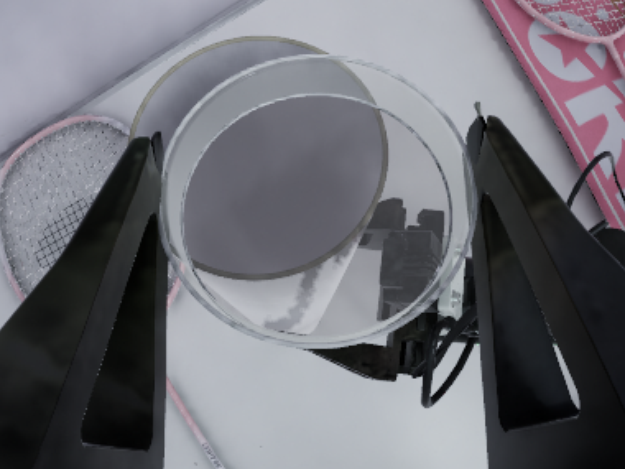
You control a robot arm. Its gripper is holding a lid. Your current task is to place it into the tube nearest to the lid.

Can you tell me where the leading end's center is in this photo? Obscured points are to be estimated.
[316, 208]
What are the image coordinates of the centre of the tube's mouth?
[254, 146]
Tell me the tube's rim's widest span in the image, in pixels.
252
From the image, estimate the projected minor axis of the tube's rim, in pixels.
232
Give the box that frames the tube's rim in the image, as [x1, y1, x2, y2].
[131, 39, 382, 273]
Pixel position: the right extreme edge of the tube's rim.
[381, 134]
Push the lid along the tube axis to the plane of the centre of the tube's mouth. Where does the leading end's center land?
[316, 213]
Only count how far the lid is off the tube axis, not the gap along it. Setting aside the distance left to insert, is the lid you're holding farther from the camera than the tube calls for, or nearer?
Nearer
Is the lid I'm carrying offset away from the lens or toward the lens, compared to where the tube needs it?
It's offset toward the lens.
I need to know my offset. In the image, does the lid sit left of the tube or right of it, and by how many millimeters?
Right of it, 12.9 mm
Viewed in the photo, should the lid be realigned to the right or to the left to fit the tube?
Left
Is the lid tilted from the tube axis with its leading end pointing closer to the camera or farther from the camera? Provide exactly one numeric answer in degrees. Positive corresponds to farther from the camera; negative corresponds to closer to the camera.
-6
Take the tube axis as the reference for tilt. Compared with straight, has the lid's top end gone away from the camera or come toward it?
Away
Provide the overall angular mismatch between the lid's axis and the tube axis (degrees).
6
